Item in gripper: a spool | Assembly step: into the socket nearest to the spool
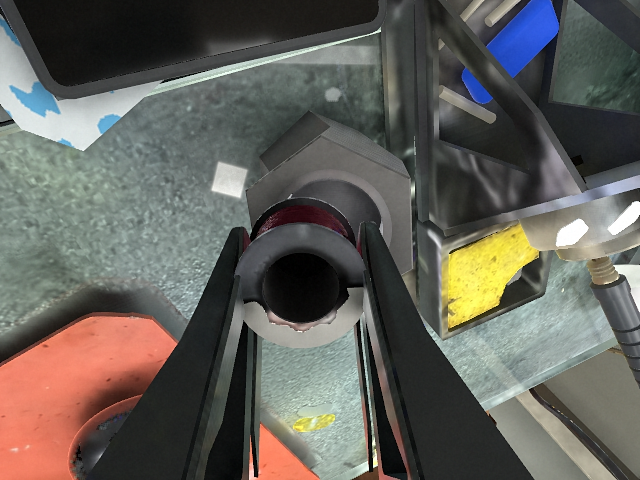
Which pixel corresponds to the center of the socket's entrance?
(329, 230)

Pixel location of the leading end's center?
(302, 248)

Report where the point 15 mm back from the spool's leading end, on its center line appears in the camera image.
(301, 269)

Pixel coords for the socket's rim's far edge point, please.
(313, 275)

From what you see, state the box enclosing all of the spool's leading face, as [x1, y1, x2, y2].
[249, 196, 355, 296]

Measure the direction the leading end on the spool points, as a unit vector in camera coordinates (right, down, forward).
[-0.03, -0.33, 0.94]

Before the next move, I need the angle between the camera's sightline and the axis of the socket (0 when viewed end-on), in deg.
19

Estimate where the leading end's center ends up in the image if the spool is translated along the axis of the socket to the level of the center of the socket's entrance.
(307, 238)

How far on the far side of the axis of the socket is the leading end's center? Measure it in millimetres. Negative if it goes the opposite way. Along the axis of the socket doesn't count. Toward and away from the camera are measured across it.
+4.8

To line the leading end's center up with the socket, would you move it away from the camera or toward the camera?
Toward

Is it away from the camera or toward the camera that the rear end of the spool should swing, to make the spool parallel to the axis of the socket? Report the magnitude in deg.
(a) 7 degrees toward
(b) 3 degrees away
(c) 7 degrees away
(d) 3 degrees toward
b

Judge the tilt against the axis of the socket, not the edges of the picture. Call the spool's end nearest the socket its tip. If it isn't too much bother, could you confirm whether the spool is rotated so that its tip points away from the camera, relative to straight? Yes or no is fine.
Yes

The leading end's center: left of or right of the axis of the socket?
Left
